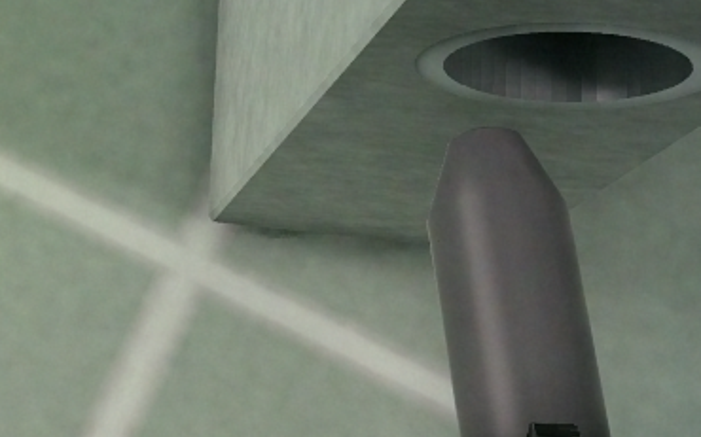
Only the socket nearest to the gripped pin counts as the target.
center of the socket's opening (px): (565, 68)
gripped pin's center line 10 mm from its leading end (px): (510, 296)
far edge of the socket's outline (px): (563, 102)
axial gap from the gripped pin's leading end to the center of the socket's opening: 3.7 mm
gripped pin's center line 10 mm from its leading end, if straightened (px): (481, 301)
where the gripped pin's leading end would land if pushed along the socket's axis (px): (484, 78)
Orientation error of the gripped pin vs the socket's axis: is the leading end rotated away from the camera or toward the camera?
away
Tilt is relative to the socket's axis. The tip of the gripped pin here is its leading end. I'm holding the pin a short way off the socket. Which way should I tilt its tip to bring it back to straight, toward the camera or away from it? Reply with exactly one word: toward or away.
toward
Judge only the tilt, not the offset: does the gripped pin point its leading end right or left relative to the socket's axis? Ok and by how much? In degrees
9° left
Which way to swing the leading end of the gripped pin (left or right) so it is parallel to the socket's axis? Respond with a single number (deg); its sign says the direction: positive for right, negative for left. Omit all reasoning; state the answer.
9
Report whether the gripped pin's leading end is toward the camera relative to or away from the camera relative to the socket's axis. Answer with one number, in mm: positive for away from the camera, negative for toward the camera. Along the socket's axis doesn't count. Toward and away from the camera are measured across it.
2.2
